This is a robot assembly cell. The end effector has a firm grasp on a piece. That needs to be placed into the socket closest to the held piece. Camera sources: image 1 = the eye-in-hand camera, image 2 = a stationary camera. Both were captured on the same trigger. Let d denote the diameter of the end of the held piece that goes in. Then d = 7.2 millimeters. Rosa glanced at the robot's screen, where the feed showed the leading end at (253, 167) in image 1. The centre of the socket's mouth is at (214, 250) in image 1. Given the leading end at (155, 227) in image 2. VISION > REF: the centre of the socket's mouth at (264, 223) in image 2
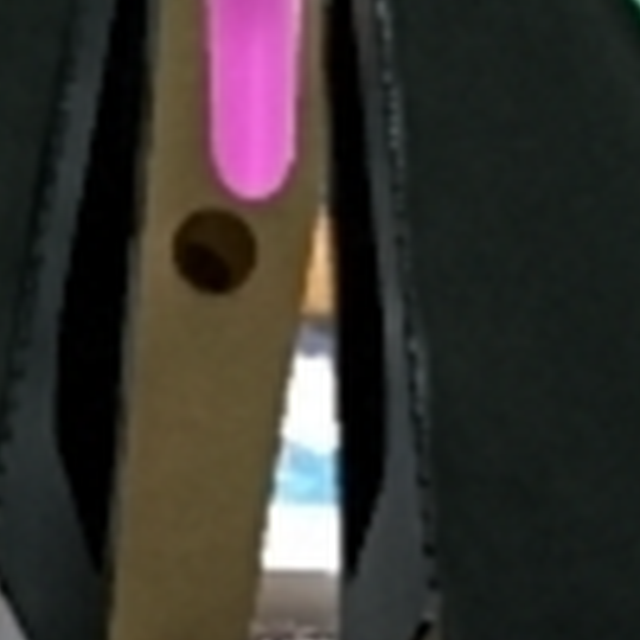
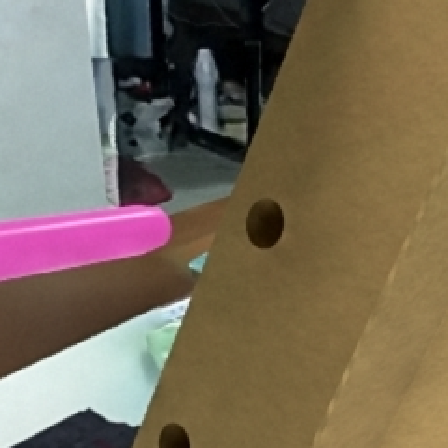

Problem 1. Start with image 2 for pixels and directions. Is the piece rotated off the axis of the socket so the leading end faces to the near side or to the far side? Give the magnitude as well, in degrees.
8 degrees to the far side
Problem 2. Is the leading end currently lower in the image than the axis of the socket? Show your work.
Leading end at (155, 227), socket at (264, 223)
Gap along the axis ≈ 24.0 mm
Pushed straight in, it lands at (262, 237)
Its miss has a component of 13.9 px toward the bottom of the picture
Scale that way ≈ 5.84 px/mm
Offset = 13.9 / 5.84 = 2.4 mm
Answer: Yes
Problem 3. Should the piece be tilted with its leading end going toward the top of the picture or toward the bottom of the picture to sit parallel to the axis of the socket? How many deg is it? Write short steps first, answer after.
Leading end at (155, 227)
20 mm back along its center line: (54, 242)
If it were straight, that would be at (41, 216)
The difference has a component of 24.9 px toward the bottom of the picture
At about 7.48 px/mm, that's 24.9 / 7.48 = 3.3 mm
Its back end leans asin(3.3 / 20) = 9° that way, so its leading end points toward the top of the picture
Answer: 9 degrees down
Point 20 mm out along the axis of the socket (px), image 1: (248, 203)
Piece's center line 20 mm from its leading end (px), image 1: (253, 76)
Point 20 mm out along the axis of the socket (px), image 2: (177, 213)
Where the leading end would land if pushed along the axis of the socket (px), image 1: (212, 227)
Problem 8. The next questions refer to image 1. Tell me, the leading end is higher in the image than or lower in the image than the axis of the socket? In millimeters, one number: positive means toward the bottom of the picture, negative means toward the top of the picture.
-2.4
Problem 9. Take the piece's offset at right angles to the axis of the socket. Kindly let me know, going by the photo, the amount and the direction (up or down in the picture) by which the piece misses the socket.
Up, 2.4 mm
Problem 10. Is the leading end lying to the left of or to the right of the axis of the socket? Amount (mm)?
0.3 mm left
